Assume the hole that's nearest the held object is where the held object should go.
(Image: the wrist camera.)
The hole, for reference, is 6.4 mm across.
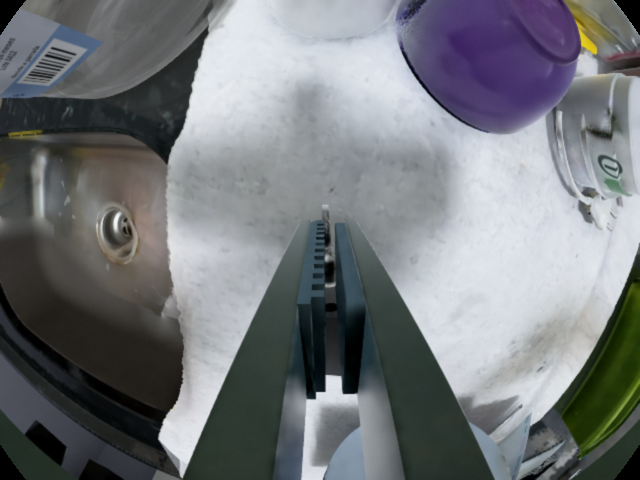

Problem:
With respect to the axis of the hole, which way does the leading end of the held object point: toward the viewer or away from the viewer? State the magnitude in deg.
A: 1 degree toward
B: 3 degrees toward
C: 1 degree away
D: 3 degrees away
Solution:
D
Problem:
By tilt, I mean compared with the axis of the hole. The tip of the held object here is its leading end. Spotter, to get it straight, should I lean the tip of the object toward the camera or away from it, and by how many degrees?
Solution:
Toward the camera, 3°
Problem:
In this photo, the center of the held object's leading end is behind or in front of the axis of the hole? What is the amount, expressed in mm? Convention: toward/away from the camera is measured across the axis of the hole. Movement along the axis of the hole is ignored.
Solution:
in front, 1.9 mm
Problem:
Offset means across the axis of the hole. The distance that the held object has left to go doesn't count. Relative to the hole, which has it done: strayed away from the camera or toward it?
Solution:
toward
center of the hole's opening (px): [330, 307]
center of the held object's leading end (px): [329, 285]
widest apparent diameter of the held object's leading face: 17 px
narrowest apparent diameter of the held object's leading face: 8 px
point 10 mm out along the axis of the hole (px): [329, 281]
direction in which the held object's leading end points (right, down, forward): [0.05, 0.95, 0.30]
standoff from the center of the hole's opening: 9.5 mm
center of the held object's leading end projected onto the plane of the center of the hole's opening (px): [330, 310]
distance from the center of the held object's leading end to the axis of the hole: 1.9 mm
